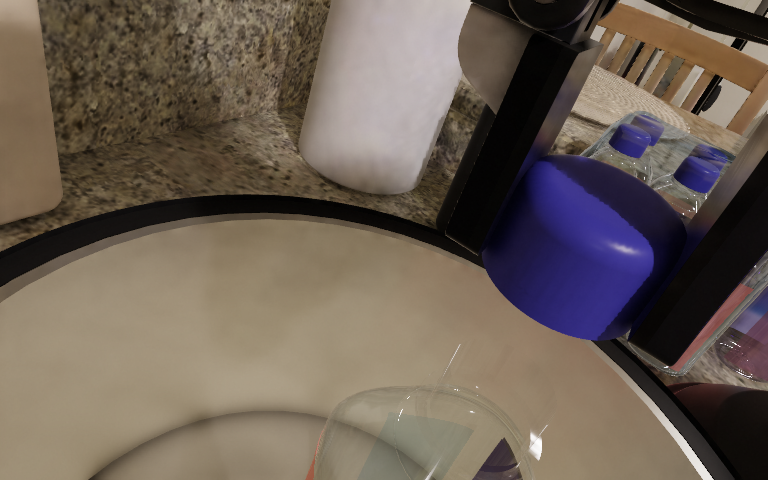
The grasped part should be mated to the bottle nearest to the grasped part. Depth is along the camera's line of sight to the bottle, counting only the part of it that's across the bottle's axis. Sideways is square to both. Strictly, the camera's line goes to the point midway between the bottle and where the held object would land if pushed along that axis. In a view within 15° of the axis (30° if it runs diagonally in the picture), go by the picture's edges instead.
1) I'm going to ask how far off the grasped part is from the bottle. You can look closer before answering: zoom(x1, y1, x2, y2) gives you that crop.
zoom(350, 120, 710, 480)
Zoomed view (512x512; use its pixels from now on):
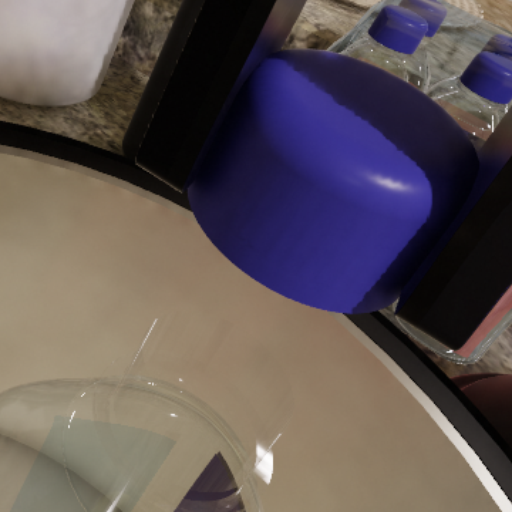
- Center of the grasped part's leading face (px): (295, 223)
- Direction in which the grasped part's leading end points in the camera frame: [-0.26, 0.75, 0.61]
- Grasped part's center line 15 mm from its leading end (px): (350, 138)
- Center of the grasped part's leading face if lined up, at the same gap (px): (310, 228)

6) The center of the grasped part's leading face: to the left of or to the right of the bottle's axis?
Left
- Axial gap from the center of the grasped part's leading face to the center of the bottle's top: 30.3 mm
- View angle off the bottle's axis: 49 degrees
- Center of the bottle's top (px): (218, 371)
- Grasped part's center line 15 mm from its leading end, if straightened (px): (351, 134)
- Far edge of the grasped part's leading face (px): (327, 175)
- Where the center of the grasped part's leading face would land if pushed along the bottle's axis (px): (204, 367)
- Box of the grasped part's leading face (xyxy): [186, 149, 405, 315]

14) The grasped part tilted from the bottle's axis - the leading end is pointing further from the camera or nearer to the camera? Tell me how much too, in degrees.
5 degrees further

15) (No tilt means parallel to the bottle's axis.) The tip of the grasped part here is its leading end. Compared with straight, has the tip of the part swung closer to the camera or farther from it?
farther
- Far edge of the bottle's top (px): (244, 329)
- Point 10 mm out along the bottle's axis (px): (245, 328)
